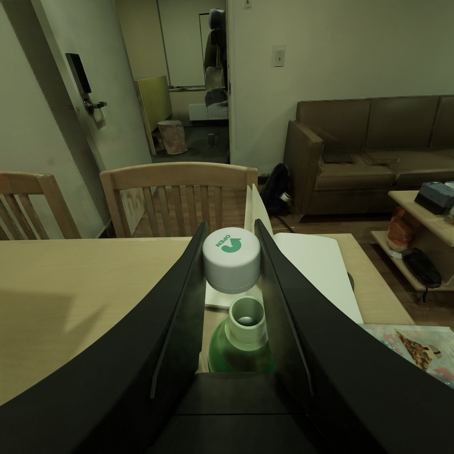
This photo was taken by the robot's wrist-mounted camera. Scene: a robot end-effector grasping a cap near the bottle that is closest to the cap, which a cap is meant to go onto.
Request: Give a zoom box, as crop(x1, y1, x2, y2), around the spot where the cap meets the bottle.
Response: crop(160, 210, 290, 340)
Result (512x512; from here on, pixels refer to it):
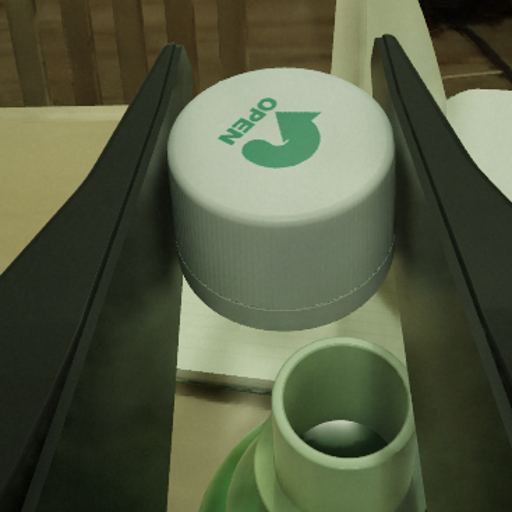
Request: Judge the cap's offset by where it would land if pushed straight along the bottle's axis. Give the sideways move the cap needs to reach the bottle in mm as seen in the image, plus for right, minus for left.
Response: +9 mm
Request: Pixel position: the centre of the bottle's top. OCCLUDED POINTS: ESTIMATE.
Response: [345, 397]
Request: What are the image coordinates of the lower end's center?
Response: [285, 239]
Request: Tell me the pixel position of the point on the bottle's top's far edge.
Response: [343, 334]
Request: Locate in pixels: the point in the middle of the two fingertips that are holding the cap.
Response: [273, 51]
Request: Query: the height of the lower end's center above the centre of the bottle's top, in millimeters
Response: 39 mm
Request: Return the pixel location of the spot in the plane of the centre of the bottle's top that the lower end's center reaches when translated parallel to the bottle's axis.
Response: [291, 397]
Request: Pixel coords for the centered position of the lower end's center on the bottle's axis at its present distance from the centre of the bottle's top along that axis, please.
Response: [349, 239]
